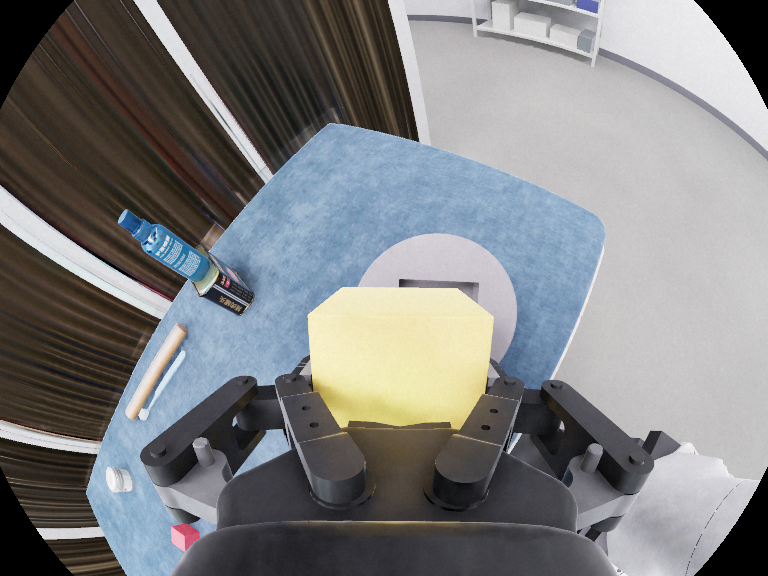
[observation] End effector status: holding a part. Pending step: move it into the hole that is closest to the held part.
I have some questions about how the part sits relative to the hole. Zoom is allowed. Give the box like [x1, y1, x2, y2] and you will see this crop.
[260, 150, 520, 410]
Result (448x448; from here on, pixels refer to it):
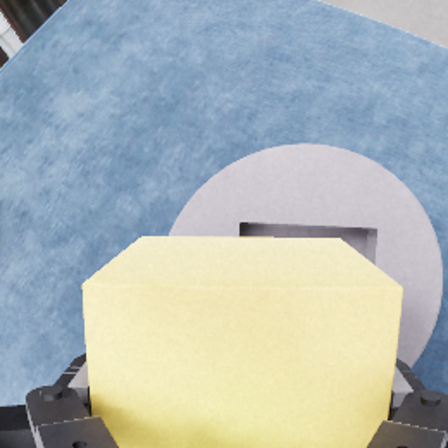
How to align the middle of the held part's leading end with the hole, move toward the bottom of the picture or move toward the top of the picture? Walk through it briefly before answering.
Leading end at (239, 332), hole at (305, 293)
Gap along the axis ≈ 75.7 mm
Pushed straight in, it lands at (240, 283)
Its miss has a component of 10.0 px toward the top of the picture
Scale that way ≈ 1.92 px/mm
Offset = 10.0 / 1.92 = 5.2 mm
=> Down
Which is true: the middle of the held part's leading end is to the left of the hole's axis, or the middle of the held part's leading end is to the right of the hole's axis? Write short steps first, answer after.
Leading end at (239, 332), hole at (305, 293)
Gap along the axis ≈ 75.7 mm
Pushed straight in, it lands at (240, 283)
Its miss has a component of 65.6 px left
Scale that way ≈ 1.97 px/mm
Offset = 65.6 / 1.97 = 33.3 mm
=> Left
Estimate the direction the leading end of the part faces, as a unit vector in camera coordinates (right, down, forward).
[0.05, -0.15, 0.99]
